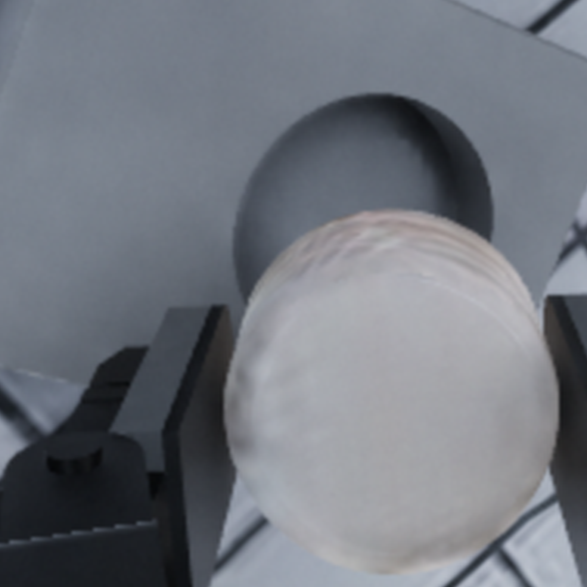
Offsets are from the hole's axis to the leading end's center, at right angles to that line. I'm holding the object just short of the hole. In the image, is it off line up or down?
down

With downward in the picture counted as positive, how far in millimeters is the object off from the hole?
+7 mm

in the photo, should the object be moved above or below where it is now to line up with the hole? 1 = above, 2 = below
1

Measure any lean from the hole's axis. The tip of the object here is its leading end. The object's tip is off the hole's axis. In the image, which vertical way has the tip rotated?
Up

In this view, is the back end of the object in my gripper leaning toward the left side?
Yes

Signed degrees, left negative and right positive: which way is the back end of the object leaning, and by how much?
-23.6°

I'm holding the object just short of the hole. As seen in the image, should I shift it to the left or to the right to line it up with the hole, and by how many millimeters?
To the right, 10 mm

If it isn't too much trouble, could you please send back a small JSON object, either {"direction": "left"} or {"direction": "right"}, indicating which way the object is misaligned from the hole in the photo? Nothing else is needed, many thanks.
{"direction": "left"}
